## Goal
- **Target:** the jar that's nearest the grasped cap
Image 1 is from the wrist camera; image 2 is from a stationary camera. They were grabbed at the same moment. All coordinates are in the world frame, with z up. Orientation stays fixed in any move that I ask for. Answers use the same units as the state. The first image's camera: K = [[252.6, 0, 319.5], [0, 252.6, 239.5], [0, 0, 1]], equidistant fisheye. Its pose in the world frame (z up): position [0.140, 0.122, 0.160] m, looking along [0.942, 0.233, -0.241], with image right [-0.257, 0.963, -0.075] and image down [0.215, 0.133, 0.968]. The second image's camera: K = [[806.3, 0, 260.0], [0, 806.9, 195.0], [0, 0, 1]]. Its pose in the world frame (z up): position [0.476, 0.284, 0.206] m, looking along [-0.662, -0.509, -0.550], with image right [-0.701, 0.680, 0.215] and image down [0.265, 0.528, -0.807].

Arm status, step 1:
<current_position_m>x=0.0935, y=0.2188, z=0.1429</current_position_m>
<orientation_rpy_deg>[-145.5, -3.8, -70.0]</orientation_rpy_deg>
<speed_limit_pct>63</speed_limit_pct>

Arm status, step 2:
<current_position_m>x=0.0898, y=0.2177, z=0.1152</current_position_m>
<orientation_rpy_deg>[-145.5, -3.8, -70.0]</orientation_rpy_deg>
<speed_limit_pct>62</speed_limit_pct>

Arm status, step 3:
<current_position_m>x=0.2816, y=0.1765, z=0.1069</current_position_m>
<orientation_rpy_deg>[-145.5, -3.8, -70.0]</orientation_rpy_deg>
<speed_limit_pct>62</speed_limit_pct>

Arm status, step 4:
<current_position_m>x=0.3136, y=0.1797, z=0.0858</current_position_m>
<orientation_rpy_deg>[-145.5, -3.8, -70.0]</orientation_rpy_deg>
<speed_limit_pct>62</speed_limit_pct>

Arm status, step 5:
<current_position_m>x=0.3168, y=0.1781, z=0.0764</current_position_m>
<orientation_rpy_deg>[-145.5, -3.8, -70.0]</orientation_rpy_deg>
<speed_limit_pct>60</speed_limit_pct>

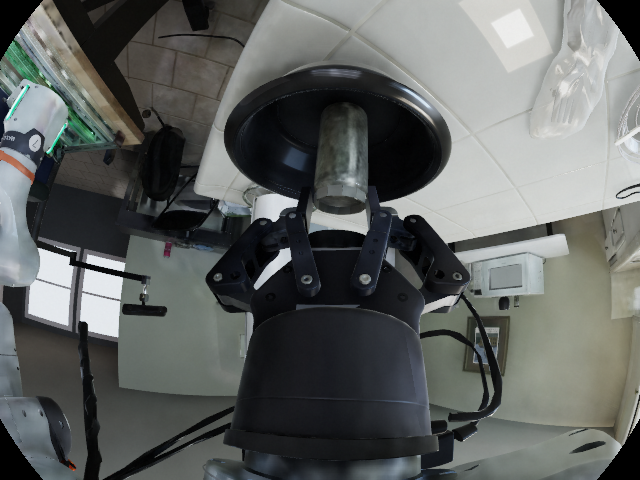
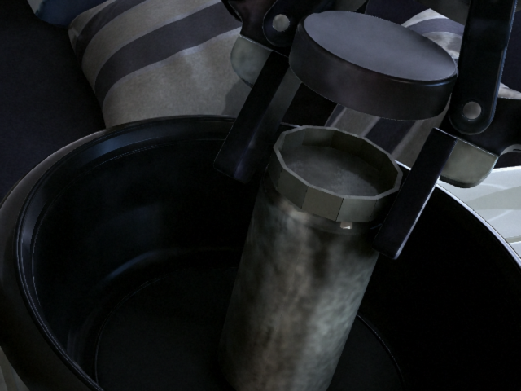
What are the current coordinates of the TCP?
x=0.3168, y=0.1781, z=0.0764
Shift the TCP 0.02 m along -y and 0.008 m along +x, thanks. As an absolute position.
x=0.3248, y=0.1581, z=0.0764
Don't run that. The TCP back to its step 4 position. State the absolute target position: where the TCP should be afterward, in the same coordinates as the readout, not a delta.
x=0.3136, y=0.1797, z=0.0858
